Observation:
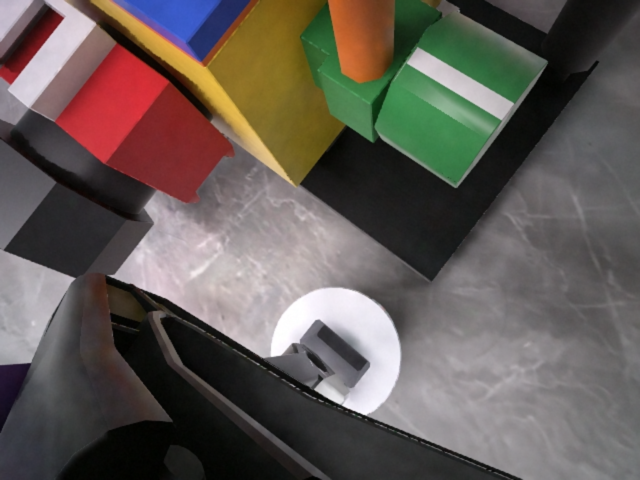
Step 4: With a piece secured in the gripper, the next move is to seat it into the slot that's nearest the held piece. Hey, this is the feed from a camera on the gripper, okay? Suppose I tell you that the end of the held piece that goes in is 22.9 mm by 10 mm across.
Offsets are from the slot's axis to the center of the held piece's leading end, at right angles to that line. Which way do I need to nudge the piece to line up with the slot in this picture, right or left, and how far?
Right, 5 mm
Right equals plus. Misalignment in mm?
-5 mm
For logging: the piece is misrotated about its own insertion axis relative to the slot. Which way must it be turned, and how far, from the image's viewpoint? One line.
counterclockwise 3 degrees
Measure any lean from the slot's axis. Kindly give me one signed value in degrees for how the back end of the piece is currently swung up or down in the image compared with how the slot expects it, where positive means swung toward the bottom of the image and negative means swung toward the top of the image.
-4°
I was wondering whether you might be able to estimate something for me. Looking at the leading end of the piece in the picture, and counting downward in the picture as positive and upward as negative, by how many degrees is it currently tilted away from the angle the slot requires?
+4°
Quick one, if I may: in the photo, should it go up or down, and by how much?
Up, 7 mm
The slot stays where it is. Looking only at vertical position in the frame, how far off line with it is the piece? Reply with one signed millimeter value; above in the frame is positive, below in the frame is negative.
-7 mm
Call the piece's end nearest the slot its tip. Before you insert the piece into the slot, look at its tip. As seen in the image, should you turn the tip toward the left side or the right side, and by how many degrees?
The left side, 5 degrees
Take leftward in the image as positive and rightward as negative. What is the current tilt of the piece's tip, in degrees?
-5°
